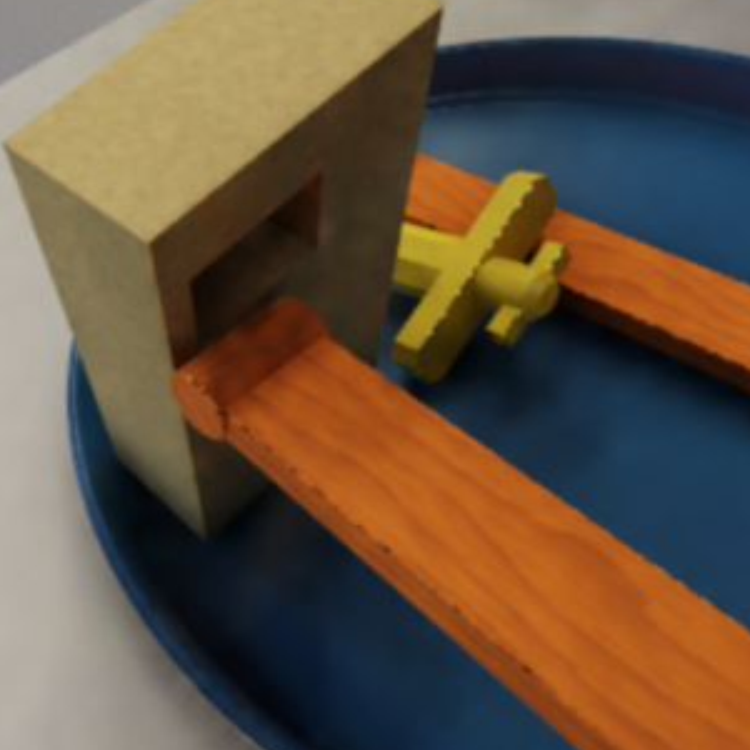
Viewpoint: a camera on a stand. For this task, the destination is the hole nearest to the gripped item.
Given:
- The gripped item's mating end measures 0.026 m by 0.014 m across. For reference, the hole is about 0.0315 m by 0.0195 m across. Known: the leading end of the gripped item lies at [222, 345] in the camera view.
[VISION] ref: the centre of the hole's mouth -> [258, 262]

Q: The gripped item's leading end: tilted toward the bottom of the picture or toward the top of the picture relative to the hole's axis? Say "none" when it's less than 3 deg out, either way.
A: none
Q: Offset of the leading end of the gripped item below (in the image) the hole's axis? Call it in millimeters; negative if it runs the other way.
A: 15.7
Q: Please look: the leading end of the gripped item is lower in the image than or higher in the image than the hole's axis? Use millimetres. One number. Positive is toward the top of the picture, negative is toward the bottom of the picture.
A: -15.7
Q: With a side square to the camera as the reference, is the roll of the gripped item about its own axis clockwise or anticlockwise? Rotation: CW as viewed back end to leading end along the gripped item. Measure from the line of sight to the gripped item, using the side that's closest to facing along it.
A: Clockwise
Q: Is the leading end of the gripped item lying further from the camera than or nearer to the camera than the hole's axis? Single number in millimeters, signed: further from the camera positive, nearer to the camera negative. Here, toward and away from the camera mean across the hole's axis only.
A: 4.0
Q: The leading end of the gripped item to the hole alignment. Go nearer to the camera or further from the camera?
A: Nearer
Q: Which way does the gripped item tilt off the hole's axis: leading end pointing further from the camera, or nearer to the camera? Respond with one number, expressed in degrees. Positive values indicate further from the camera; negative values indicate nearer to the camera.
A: 2.2
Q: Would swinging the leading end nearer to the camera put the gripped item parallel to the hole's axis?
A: Yes
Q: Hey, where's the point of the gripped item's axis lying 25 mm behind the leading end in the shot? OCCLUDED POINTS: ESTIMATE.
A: [329, 429]
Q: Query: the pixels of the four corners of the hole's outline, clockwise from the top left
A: [189, 281], [322, 170], [317, 247], [198, 348]
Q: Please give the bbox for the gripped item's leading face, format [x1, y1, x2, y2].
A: [167, 293, 275, 398]
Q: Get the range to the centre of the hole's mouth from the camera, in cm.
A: 14.4 cm
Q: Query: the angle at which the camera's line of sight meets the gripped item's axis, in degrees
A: 62.5 deg
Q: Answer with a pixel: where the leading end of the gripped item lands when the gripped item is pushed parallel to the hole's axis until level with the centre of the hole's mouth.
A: [214, 339]
